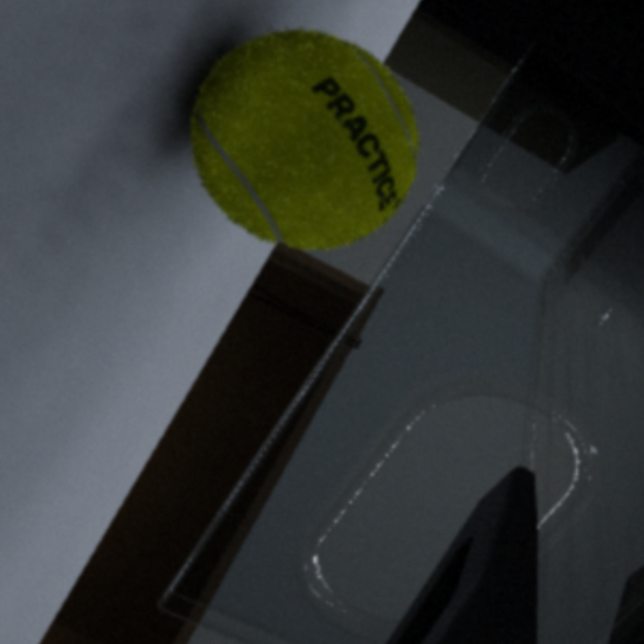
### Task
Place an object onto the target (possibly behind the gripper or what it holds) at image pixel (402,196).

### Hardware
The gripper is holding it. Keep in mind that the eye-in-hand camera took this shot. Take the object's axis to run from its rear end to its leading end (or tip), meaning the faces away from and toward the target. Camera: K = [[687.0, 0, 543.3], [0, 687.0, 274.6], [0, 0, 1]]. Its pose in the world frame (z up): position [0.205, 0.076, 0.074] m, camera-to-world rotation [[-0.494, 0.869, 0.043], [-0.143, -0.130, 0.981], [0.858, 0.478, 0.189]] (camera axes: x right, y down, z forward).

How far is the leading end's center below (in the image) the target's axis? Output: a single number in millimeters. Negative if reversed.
-4
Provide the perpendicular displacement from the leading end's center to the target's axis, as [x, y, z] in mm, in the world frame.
[3.8, 2.0, 0.0]
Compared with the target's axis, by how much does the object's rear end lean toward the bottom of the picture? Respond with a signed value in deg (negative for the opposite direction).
5
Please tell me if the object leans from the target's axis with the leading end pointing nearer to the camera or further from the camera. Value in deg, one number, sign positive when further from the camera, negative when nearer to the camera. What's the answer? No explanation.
-1
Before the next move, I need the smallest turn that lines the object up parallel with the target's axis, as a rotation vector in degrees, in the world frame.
[1, -5, 0]
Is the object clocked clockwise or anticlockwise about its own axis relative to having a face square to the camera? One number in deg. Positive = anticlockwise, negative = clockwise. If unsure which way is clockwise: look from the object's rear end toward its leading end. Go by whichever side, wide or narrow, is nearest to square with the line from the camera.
20
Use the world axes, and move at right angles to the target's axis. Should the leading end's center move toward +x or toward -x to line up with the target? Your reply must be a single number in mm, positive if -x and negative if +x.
-4
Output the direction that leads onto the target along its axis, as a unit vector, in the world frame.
[0.00, 0.00, -1.00]
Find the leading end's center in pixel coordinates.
[428, 197]
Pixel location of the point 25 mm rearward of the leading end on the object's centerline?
[493, 241]
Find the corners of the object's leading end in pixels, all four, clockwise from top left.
[534, 39], [444, 179], [141, 627], [424, 202]
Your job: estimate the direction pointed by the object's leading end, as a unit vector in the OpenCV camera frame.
[-0.81, -0.55, -0.20]
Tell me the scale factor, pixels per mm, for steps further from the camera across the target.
0.1
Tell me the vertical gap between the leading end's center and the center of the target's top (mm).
7
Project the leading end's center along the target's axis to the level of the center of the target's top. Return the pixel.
[408, 186]
